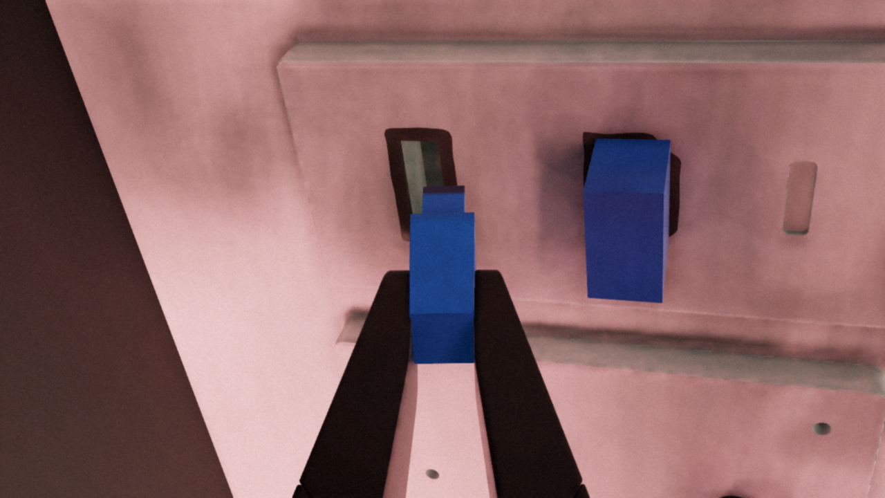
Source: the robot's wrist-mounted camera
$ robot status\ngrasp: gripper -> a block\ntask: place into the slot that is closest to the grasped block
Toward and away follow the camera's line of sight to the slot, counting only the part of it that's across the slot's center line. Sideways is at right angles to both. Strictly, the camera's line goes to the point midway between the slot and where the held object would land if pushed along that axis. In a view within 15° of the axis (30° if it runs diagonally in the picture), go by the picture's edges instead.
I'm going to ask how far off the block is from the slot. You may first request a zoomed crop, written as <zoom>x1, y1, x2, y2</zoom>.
<zoom>270, 80, 610, 420</zoom>
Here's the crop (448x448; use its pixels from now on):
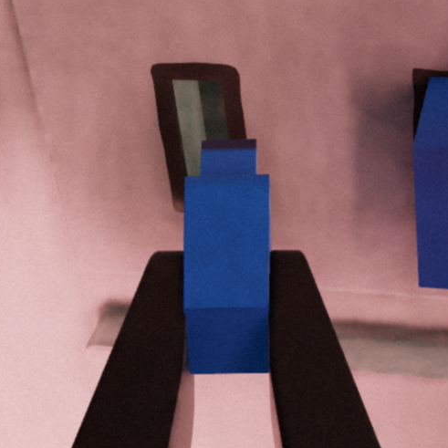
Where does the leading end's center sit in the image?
(232, 201)
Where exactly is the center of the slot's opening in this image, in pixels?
(204, 141)
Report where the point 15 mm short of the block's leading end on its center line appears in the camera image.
(230, 277)
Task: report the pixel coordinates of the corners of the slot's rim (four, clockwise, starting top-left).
(168, 79), (222, 80), (238, 200), (188, 197)
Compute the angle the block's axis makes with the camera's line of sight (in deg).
36
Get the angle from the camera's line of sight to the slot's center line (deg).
37
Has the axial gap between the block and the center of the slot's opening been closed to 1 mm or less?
no
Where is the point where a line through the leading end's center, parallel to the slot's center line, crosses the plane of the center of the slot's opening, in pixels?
(264, 132)
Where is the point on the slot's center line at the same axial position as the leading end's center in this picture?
(168, 209)
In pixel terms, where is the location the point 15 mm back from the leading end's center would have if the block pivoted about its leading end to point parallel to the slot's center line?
(198, 274)
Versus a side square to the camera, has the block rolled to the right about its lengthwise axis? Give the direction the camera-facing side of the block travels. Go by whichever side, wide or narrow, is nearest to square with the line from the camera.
no
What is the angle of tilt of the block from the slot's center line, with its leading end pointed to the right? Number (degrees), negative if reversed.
-13
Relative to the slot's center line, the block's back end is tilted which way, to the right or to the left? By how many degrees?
13 degrees right
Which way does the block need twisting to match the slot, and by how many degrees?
Counterclockwise, 4°
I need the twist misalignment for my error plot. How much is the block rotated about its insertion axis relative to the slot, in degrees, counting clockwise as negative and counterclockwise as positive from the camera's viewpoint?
-4°
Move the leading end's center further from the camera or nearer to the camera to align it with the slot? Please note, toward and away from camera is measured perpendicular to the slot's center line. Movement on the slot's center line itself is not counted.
further
